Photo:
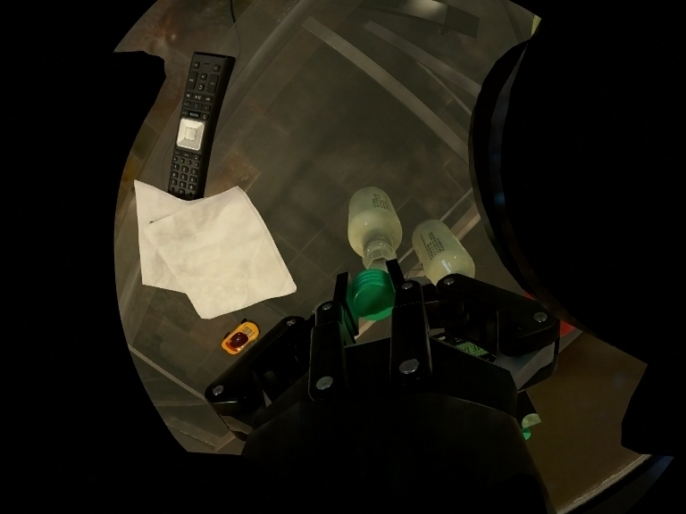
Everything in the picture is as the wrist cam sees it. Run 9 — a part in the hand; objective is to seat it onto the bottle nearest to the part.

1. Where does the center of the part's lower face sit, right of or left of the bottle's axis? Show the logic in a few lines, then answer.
Leading end at (373,287), bottle at (381,268)
Gap along the axis ≈ 29.9 mm
Pushed straight on, it lands at (370,264)
Its miss has a component of 9.9 px left
Scale that way ≈ 1.46 px/mm
Offset = 9.9 / 1.46 = 6.8 mm
So: left
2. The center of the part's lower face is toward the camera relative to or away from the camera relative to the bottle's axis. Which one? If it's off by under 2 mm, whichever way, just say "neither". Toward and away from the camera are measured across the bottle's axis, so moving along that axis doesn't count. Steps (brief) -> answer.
Leading end at (373,287), bottle at (381,268)
Gap along the axis ≈ 29.9 mm
Pushed straight on, it lands at (370,264)
Its miss has a component of 5.6 px toward the camera
Scale that way ≈ 1.31 px/mm
Offset = 5.6 / 1.31 = 4.3 mm
So: toward
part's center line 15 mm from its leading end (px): (374,300)
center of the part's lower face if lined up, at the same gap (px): (385,291)
